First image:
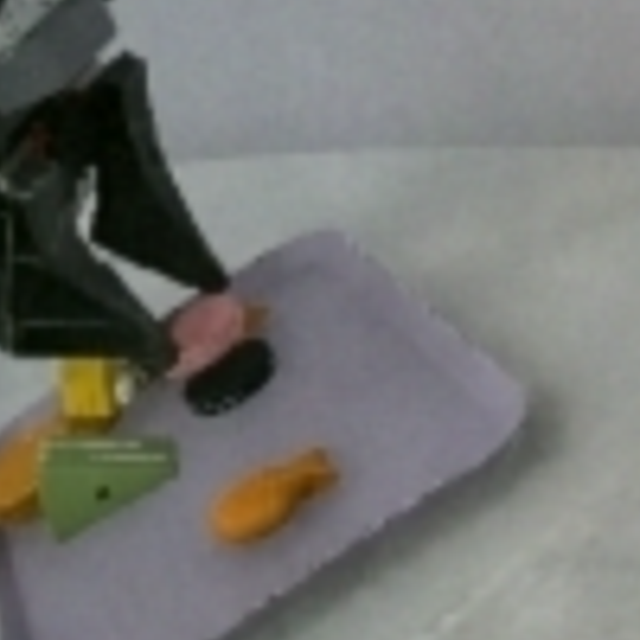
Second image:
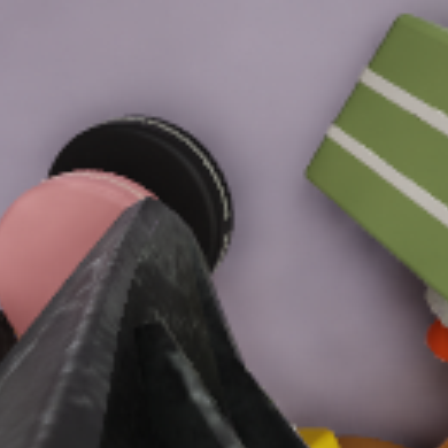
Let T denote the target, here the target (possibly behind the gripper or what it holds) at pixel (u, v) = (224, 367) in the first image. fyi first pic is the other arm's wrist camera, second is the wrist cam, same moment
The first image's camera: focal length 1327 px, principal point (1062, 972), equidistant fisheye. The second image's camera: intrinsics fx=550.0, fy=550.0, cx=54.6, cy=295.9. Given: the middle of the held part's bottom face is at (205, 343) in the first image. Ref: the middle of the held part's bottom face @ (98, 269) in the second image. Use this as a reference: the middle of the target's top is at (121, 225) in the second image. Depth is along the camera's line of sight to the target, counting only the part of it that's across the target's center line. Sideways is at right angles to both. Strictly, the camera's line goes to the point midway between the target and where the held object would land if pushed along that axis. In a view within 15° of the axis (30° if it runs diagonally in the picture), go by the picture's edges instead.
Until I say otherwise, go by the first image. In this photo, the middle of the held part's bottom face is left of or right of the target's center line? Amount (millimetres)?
Left, 2.8 mm
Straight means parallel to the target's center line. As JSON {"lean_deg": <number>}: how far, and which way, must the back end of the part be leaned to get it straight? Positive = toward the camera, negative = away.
{"lean_deg": -5}
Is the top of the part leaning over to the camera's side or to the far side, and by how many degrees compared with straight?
To the camera's side, 5 degrees.
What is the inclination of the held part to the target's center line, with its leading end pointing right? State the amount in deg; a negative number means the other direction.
5
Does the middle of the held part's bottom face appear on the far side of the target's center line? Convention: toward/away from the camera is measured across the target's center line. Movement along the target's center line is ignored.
Yes
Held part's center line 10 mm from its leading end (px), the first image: (195, 328)
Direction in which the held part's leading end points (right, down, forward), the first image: [0.05, 0.39, 0.92]
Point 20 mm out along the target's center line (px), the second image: (75, 258)
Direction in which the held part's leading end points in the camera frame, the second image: [0.48, -0.39, 0.78]
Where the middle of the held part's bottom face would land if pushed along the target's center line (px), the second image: (128, 245)
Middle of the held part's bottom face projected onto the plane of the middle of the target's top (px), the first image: (217, 367)
